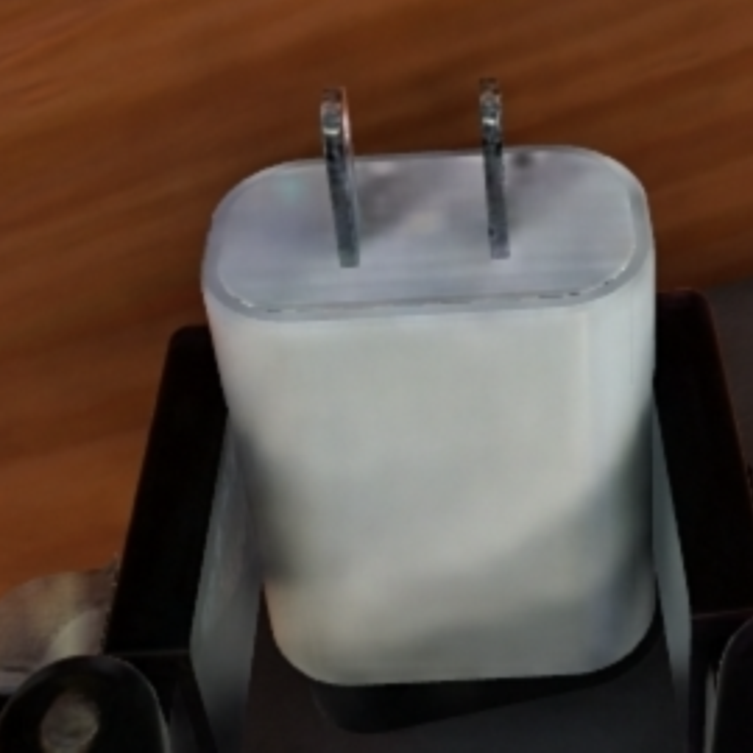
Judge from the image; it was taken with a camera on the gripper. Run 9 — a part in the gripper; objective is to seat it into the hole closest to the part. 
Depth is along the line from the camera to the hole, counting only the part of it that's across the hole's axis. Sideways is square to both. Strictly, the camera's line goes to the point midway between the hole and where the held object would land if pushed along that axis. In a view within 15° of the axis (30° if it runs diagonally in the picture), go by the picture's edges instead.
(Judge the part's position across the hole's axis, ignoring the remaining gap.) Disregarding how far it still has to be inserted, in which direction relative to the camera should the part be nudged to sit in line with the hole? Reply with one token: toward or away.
away

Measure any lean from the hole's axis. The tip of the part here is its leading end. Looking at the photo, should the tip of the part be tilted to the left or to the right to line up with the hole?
To the right.

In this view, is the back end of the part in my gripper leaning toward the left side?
No

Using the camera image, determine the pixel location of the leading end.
(463,586)

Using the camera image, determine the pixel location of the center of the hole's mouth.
(485,609)

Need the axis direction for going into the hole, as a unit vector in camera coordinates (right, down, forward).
[0.33, 0.79, 0.53]

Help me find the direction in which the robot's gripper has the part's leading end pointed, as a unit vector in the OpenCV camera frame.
[0.07, 0.83, 0.55]

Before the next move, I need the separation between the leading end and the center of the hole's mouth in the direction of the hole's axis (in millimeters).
8 mm

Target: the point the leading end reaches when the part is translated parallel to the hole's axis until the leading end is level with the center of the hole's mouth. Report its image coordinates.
(486,631)

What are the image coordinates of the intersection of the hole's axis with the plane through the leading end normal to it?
(461,564)
